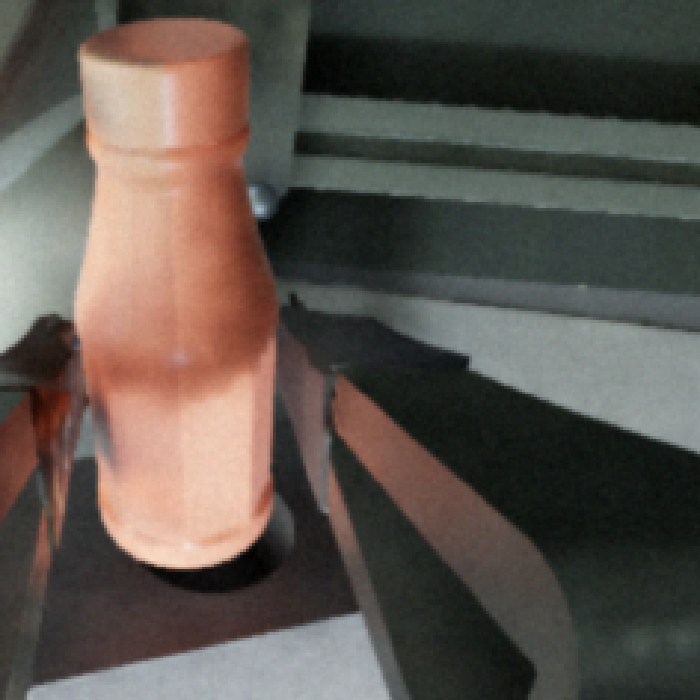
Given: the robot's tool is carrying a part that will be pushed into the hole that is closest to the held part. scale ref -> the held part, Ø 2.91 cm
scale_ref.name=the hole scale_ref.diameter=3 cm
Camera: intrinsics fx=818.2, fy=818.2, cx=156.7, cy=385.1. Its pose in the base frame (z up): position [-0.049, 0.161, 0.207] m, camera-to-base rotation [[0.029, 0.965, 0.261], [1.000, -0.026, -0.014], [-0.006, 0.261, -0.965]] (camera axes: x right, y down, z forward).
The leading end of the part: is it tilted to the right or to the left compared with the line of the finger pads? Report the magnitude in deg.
0°

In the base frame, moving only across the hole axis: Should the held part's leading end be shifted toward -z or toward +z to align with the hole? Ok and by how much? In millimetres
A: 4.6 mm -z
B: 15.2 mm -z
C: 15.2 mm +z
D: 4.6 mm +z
A

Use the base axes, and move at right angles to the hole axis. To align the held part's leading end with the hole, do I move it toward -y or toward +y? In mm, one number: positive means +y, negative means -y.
+4.4

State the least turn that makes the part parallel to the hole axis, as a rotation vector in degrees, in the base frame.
[0, 0, 0]

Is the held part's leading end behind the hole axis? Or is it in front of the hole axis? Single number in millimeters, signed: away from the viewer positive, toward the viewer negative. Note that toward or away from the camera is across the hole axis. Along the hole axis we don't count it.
-5.1

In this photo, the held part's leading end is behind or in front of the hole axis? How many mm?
In front, 5.1 mm

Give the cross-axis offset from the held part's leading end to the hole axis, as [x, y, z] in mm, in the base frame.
[-2.1, 4.4, -4.6]

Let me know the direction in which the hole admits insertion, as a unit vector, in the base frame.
[0.92, 0.03, -0.39]
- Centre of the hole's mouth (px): (211, 526)
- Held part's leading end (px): (185, 505)
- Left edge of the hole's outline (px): (129, 529)
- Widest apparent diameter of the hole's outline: 163 px
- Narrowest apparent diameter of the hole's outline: 124 px
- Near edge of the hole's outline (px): (214, 593)
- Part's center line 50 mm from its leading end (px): (171, 243)
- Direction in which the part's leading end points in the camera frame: [0.06, 0.78, 0.62]
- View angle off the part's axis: 43°
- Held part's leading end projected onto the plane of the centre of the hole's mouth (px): (188, 548)
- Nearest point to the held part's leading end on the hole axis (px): (210, 483)
